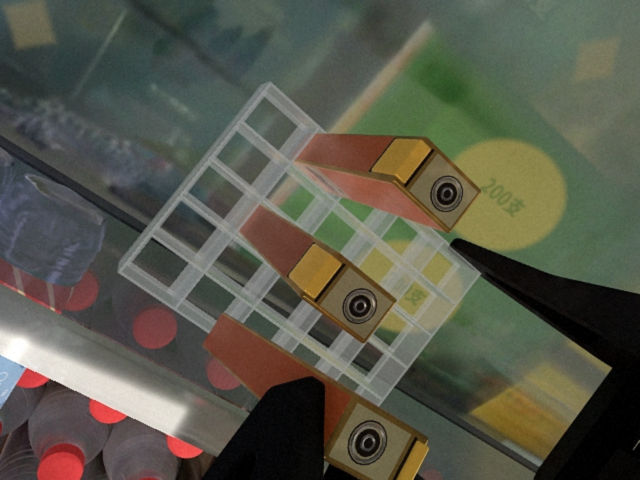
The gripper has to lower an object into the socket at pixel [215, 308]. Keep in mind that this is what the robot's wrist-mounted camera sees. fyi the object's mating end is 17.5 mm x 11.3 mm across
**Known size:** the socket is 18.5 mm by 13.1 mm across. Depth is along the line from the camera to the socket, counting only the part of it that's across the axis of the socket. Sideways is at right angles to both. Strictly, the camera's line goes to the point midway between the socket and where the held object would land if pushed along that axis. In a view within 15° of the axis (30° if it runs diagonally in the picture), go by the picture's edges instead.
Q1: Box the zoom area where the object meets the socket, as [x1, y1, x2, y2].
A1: [110, 190, 400, 480]
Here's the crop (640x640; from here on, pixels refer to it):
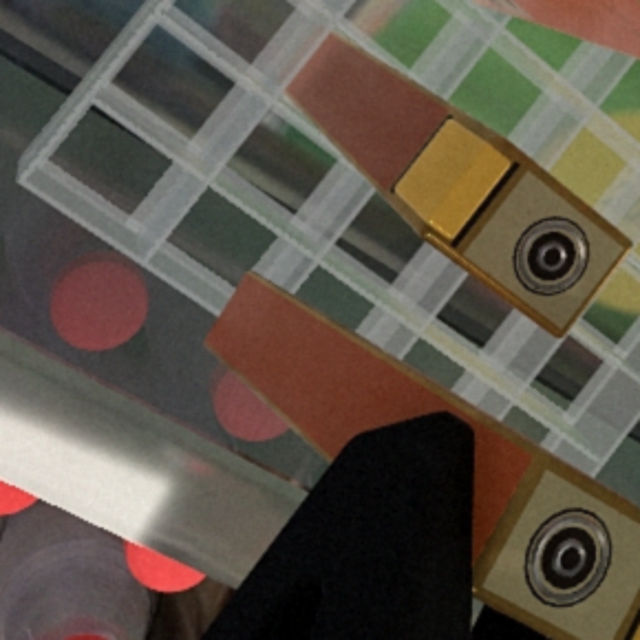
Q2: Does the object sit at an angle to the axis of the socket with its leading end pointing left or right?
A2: left
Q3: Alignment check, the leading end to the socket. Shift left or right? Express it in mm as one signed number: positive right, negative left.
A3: -1.6
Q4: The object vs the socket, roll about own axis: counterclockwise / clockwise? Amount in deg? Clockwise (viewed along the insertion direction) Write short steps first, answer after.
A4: Across its leading end, its midline runs from (255, 374) to (301, 299)
Matched to the socket, that would run from (253, 373) to (303, 301)
So it's rolled about 3° counterclockwise
Final answer: counterclockwise, 3°
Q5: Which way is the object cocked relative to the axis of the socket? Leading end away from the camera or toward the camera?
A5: away
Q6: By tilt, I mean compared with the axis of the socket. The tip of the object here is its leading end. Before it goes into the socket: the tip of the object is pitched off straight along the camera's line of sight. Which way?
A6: Away from the lens
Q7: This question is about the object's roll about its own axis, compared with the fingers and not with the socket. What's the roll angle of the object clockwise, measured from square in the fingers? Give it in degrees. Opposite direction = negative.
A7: -1
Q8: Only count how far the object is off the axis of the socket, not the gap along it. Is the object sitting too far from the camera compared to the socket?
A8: Yes
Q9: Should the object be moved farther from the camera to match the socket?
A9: No
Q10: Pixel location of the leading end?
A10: (278, 337)
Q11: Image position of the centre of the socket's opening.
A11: (232, 261)
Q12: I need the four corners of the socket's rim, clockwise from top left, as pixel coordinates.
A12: (208, 186), (313, 260), (255, 334), (147, 262)
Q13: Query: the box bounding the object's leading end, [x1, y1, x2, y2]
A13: [200, 267, 353, 404]
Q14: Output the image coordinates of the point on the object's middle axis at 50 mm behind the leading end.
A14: (427, 447)
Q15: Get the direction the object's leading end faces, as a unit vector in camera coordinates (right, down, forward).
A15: [-0.42, -0.05, 0.91]
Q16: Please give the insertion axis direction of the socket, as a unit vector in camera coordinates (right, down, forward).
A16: [-0.30, -0.19, 0.94]
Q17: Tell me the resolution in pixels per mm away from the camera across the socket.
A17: 6.9
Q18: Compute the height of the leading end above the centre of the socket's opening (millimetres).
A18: 11.3 mm
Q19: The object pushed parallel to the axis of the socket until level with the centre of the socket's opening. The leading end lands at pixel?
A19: (265, 308)
